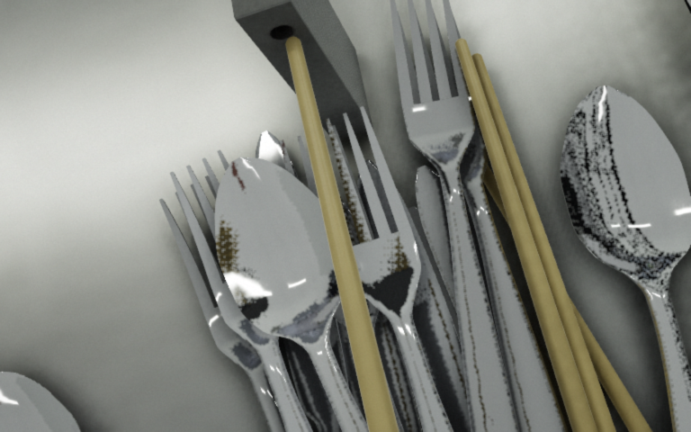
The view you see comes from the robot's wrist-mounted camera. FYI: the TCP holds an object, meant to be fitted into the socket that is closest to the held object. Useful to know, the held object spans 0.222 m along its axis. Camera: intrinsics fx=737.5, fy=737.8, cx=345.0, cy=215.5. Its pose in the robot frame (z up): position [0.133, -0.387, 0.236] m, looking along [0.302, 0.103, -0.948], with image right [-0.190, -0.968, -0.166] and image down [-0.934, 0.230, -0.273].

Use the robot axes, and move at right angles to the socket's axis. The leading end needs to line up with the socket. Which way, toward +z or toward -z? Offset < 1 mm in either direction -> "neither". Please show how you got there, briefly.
Move to the right ≈ -2.2 mm, along [0.00, -0.99, -0.14]
Move away from the viewer ≈ -1.6 mm, along [0.00, 0.14, -0.99]
z: -2.2 × -0.14 + -1.6 × -0.99 = 1.9 mm
Final answer: +z
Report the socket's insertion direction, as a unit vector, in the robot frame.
[1.00, 0.00, 0.00]
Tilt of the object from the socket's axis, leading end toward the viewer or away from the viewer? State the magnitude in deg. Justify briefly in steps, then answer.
Leading end at (292, 39)
50 mm back along its center line: (334, 219)
If it were straight, that would be at (327, 223)
The difference has a component of 2.2 px toward the viewer
At about 1.28 px/mm, that's 2.2 / 1.28 = 1.7 mm
Its rear end leans asin(1.7 / 50) = 2° that way, so its leading end points away from the viewer
Final answer: 2° away
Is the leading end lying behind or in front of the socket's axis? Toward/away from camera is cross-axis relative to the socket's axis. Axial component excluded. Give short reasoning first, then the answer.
Leading end at (292, 39), socket at (282, 32)
Gap along the axis ≈ 1.5 mm
Pushed straight in, it lands at (291, 34)
Its miss has a component of 3.4 px away from the viewer
Scale that way ≈ 2.15 px/mm
Offset = 3.4 / 2.15 = 1.6 mm
Final answer: Behind
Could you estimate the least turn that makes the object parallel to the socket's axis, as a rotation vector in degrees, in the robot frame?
[0, -2, -2]
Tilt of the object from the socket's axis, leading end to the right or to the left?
Left
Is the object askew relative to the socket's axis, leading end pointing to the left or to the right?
Left
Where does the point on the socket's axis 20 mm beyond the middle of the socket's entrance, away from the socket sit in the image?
(295, 102)
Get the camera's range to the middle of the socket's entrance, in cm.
19.4 cm
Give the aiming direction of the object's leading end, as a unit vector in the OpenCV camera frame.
[-0.22, -0.92, 0.33]
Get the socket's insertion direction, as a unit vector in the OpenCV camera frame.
[-0.19, -0.93, 0.30]
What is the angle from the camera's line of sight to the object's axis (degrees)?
57
